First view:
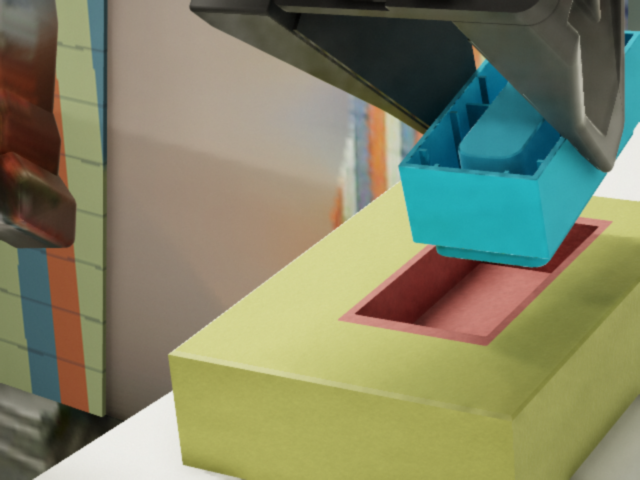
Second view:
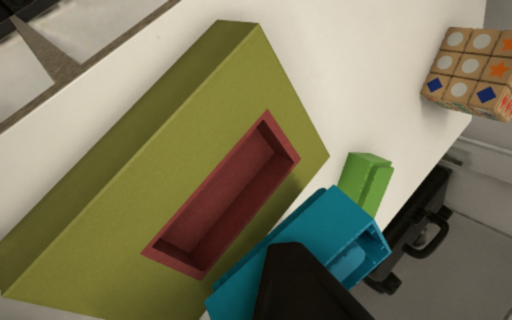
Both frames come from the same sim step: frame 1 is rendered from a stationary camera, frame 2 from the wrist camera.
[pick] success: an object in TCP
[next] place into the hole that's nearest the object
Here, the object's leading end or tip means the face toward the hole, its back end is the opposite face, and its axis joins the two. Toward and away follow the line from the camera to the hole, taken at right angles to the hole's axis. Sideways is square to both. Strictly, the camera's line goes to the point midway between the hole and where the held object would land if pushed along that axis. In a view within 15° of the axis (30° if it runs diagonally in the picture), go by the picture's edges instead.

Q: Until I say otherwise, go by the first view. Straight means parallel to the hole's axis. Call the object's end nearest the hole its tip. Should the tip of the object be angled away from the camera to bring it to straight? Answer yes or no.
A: no
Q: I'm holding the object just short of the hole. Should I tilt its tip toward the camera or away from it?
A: Toward the camera.
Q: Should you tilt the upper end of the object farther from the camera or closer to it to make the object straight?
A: farther
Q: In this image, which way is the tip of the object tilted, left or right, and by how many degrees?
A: Right, 6 degrees
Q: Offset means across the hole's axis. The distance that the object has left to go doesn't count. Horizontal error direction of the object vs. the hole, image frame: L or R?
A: R
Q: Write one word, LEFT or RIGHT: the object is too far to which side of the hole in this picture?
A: RIGHT
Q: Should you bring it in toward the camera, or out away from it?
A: Out away from it
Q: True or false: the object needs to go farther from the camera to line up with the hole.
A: True
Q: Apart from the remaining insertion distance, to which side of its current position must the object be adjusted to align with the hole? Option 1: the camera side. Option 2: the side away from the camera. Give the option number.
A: 2
